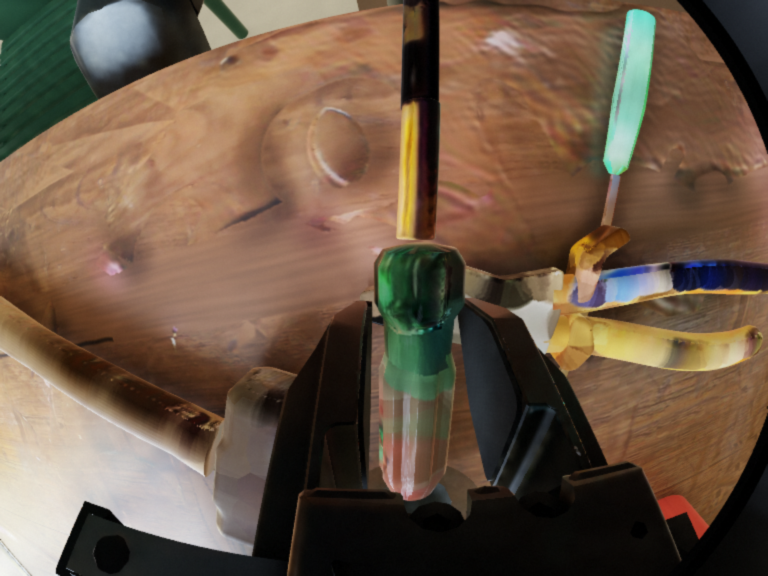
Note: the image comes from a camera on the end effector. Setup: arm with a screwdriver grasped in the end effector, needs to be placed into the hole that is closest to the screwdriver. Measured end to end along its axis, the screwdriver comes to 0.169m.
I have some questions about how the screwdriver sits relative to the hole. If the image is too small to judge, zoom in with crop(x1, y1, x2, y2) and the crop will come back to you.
crop(220, 186, 610, 576)
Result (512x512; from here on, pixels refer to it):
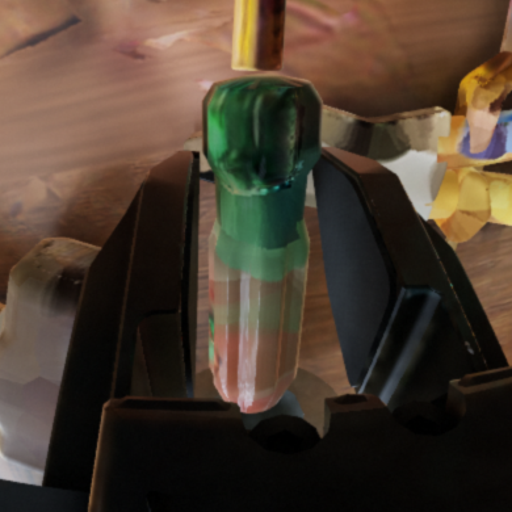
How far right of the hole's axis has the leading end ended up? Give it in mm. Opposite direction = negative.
-1
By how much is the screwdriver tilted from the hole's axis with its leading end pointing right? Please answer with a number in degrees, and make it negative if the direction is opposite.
-3
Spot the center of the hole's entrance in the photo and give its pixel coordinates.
(253, 414)
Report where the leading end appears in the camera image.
(251, 395)
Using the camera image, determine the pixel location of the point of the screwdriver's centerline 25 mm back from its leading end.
(256, 321)
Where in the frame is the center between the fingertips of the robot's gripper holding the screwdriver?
(261, 157)
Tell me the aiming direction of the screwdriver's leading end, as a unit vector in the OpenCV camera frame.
[-0.01, 0.97, 0.23]
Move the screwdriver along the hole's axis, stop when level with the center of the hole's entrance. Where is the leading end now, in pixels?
(251, 413)
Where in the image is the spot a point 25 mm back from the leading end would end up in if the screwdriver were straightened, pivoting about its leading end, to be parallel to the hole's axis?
(250, 321)
